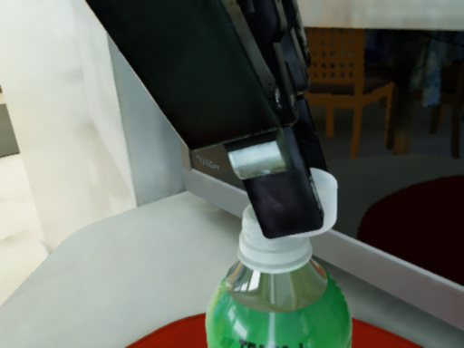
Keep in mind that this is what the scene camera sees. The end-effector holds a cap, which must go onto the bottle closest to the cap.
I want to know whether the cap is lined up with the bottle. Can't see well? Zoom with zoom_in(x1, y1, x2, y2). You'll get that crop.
zoom_in(190, 128, 410, 348)
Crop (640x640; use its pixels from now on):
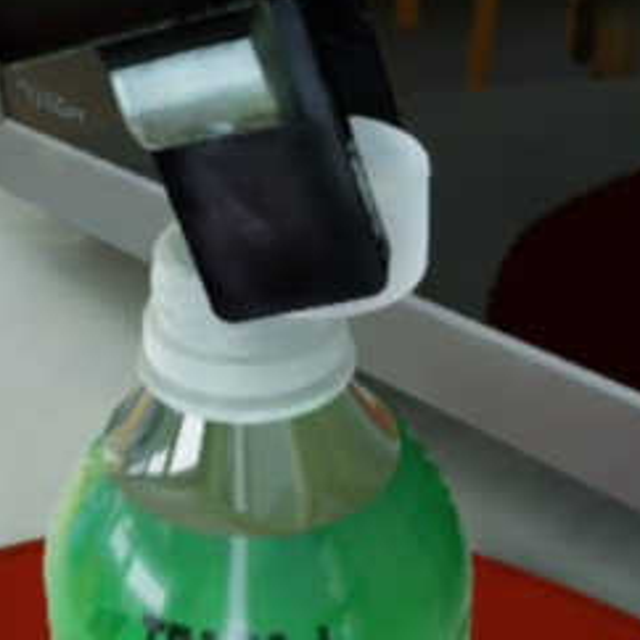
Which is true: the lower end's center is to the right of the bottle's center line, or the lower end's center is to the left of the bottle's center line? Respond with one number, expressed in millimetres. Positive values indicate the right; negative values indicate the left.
9
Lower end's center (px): x=309, y=262
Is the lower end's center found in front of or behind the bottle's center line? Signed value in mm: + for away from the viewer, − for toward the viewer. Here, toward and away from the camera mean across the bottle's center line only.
-13
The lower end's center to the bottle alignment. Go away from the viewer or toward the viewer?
Away
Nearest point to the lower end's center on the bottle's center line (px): x=240, y=221
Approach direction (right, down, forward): [0.07, 0.92, 0.39]
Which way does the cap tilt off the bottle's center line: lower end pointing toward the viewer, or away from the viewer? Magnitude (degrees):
0.0°
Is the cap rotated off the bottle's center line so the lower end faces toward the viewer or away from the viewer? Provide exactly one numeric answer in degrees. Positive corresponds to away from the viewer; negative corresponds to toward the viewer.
0.0
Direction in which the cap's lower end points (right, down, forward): [0.06, 0.92, 0.39]
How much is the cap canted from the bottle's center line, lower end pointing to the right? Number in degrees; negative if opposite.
-1.0
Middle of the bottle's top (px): x=241, y=243
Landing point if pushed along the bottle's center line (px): x=310, y=286
